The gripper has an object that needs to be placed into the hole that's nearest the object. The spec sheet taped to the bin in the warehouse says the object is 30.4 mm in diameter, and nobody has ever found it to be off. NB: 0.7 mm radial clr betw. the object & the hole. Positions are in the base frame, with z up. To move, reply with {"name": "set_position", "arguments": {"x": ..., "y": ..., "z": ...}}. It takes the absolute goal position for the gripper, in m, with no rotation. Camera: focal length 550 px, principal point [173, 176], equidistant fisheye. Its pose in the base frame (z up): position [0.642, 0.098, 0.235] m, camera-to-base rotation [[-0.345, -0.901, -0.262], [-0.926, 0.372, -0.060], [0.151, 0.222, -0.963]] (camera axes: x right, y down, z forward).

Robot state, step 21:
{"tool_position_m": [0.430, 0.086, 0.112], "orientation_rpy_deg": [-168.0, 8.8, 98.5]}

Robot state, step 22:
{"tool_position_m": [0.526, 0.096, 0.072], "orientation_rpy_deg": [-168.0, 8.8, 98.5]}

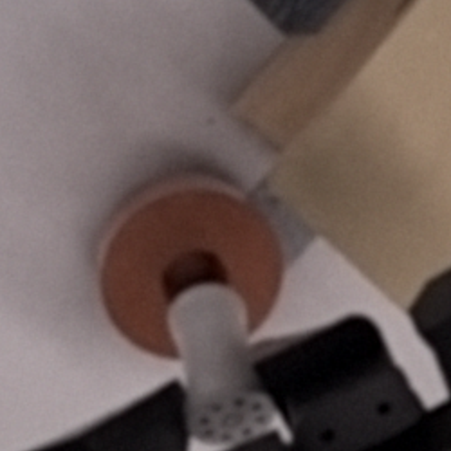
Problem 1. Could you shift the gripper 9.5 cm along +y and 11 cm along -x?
{"name": "set_position", "arguments": {"x": 0.416, "y": 0.191, "z": 0.072}}
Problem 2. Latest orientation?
[-168.0, 8.8, 98.5]
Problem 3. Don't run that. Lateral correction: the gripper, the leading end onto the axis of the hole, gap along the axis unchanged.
{"name": "set_position", "arguments": {"x": 0.523, "y": 0.095, "z": 0.072}}
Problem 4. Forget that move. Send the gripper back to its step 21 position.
{"name": "set_position", "arguments": {"x": 0.430, "y": 0.086, "z": 0.112}}
